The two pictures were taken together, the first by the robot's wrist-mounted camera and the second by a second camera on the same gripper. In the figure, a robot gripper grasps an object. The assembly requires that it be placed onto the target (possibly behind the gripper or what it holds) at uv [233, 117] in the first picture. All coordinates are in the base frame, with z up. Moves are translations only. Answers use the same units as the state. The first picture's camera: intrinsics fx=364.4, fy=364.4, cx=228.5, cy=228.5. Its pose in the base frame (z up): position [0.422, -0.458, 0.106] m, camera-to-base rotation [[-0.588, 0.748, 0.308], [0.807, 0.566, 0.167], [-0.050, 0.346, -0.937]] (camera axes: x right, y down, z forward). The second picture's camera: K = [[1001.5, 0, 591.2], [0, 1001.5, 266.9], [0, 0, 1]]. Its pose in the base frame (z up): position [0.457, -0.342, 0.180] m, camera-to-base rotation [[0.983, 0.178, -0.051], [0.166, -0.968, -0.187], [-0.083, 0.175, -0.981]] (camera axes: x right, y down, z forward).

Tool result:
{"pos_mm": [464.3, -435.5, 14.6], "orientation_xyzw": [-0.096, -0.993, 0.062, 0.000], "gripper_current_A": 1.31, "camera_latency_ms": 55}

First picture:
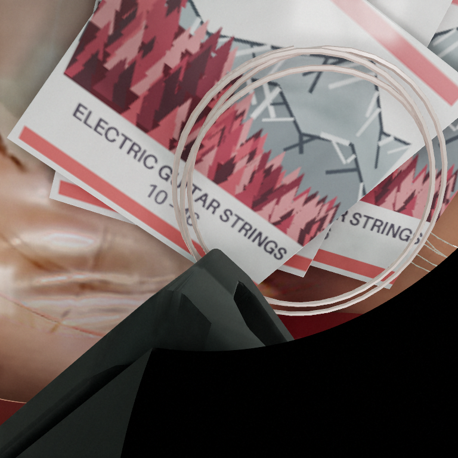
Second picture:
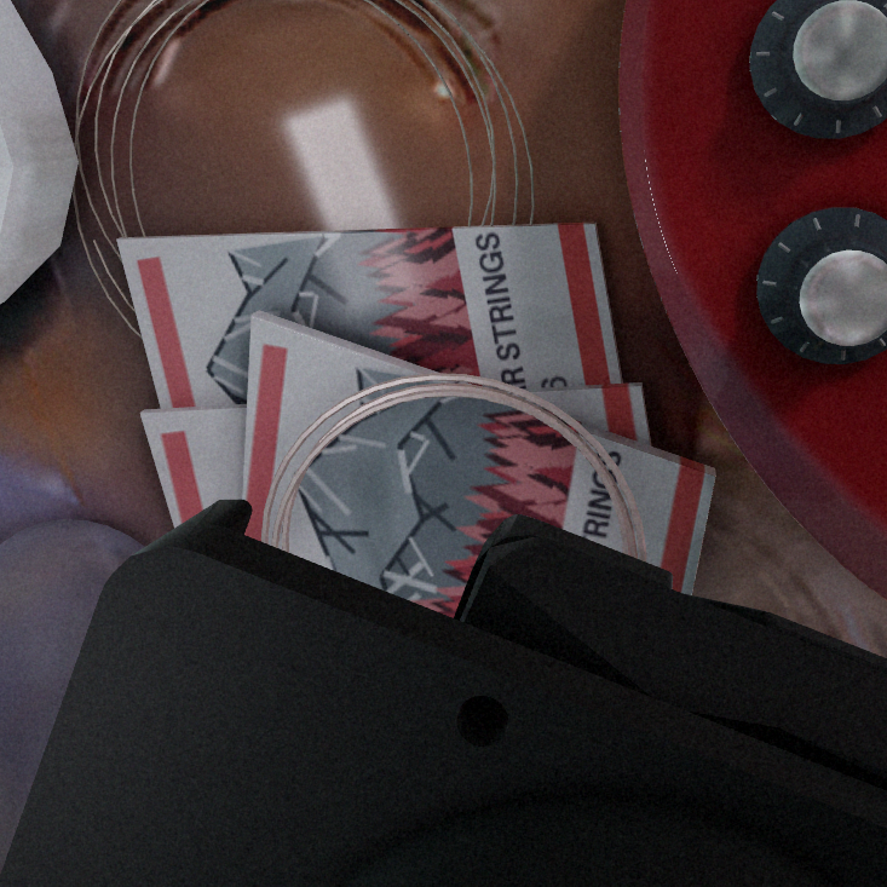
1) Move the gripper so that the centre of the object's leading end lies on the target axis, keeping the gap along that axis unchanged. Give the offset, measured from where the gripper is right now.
[-1.8, -25.6, 0.0]
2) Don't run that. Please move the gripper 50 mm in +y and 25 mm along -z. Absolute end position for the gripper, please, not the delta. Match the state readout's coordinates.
[464.3, -385.5, -10.4]
